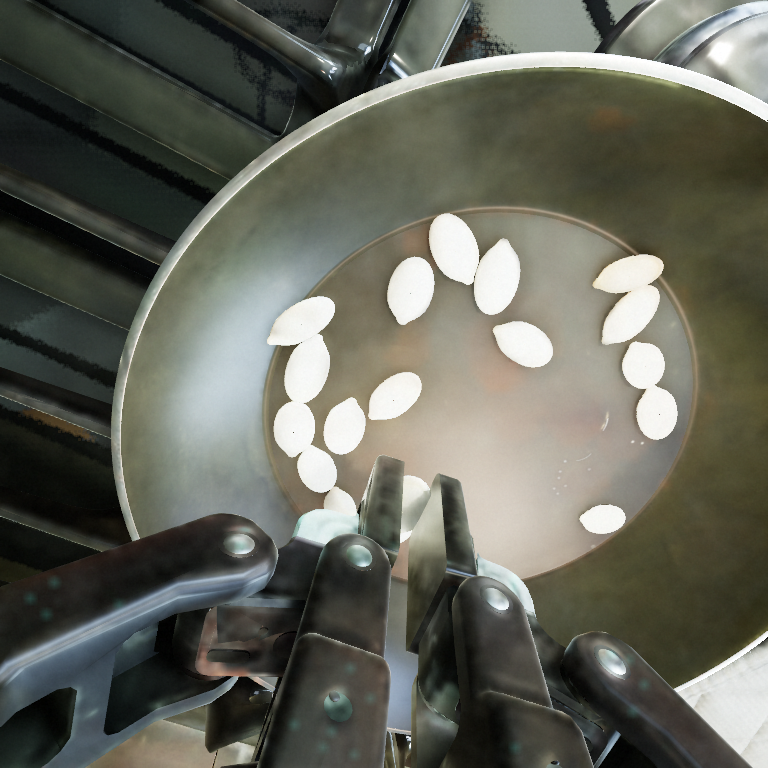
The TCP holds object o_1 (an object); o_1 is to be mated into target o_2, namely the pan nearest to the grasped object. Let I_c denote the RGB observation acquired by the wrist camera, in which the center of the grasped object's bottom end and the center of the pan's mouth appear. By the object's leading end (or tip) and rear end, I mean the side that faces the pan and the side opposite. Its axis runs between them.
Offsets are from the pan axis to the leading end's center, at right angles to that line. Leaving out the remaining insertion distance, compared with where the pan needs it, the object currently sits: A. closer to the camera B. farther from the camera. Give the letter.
A
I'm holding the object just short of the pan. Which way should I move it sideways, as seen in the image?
Right.
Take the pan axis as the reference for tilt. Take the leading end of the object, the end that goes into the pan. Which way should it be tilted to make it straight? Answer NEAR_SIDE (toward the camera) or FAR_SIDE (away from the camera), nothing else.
FAR_SIDE
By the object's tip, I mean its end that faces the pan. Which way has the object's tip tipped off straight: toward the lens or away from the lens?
Toward the lens, by 6°.
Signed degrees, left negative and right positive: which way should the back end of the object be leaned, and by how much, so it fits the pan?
+11°
